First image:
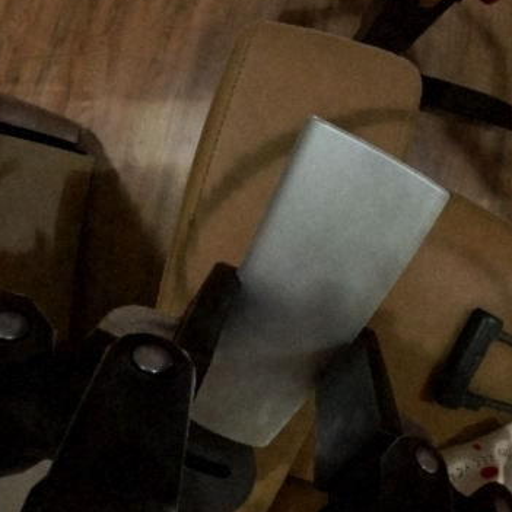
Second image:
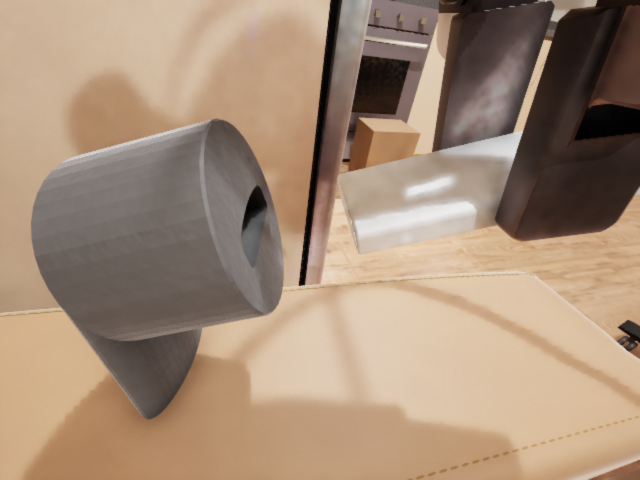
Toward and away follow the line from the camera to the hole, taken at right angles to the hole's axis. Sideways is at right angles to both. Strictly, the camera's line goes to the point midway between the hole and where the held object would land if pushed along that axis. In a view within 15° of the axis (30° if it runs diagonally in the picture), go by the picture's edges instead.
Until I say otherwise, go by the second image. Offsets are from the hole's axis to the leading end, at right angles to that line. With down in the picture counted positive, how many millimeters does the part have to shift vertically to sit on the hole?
-2.3 mm
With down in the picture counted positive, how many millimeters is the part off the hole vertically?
2.3 mm
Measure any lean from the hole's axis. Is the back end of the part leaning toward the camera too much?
No
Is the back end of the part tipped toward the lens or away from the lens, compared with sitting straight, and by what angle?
Away from the lens, 2.1°
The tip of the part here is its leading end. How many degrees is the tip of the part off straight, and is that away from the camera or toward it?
2.1°, toward the camera
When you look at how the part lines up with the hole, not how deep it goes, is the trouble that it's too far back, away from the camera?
No
